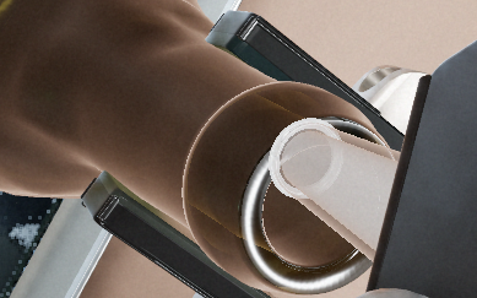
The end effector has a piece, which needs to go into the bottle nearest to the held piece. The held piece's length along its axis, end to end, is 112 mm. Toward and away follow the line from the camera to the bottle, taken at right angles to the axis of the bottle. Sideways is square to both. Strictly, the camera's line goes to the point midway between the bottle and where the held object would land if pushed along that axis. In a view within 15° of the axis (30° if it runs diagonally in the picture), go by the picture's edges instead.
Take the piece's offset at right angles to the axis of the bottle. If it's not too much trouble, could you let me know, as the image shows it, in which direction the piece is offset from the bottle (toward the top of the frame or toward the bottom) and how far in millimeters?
Toward the top of the frame, 5 mm
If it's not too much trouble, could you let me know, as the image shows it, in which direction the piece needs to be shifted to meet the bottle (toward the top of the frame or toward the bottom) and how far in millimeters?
Toward the bottom of the frame, 5 mm
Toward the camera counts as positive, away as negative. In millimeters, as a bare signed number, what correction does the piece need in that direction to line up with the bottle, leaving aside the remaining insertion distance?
-9
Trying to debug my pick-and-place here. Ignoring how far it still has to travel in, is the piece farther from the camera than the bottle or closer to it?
Closer
